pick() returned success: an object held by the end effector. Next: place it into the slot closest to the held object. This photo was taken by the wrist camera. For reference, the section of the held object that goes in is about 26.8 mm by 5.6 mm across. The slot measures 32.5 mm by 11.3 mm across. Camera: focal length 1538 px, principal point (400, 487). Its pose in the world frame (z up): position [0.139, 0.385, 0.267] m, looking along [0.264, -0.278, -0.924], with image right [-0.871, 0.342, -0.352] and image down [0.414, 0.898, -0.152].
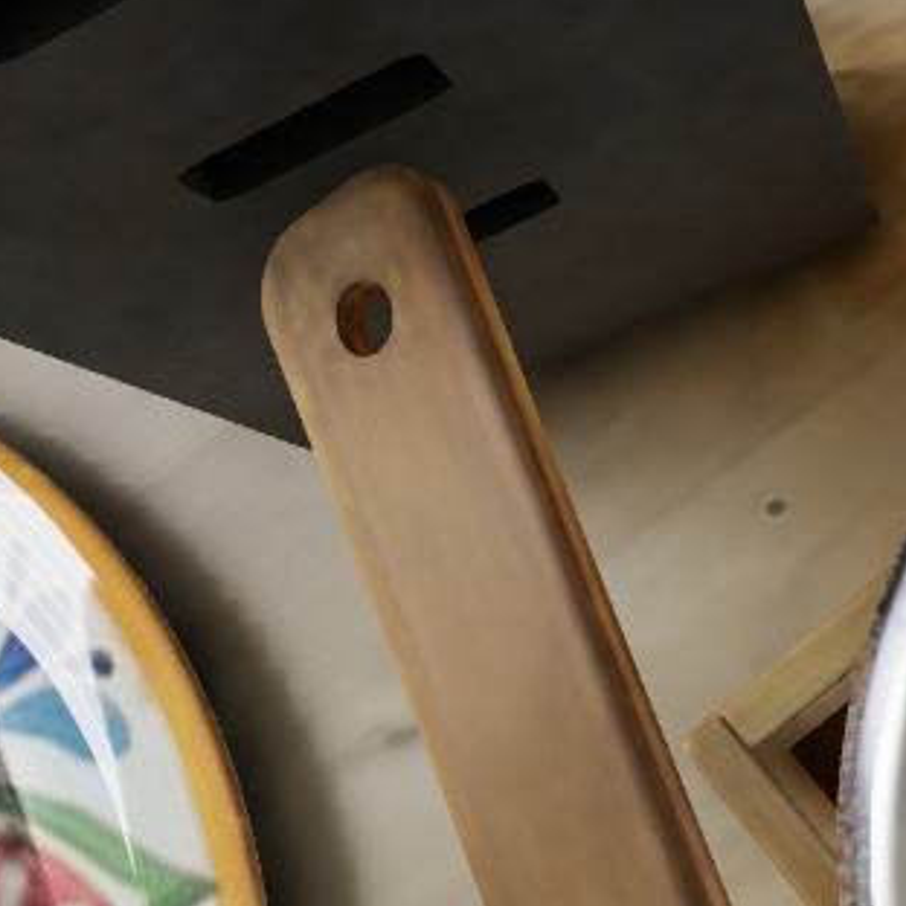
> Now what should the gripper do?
Tilt the object's back end 3 degrees left and 3 degrees to the far side, pivoting on its leading end. Turn it 15 degrees clockwise, as seen from its back end. Then slide it straight in.
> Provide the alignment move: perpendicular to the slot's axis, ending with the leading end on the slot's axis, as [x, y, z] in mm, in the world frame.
[-0.4, 0.0, 0.7]
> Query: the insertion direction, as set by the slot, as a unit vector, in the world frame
[-0.07, -1.00, 0.00]
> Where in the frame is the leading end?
(335, 206)
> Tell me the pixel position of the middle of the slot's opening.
(313, 132)
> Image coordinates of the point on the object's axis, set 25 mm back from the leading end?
(409, 399)
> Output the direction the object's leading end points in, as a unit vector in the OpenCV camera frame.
[-0.33, -0.89, 0.31]
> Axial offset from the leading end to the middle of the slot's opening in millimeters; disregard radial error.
9.3 mm
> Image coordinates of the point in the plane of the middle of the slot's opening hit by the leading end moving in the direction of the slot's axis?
(313, 135)
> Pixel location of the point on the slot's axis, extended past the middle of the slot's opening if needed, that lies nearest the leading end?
(335, 203)
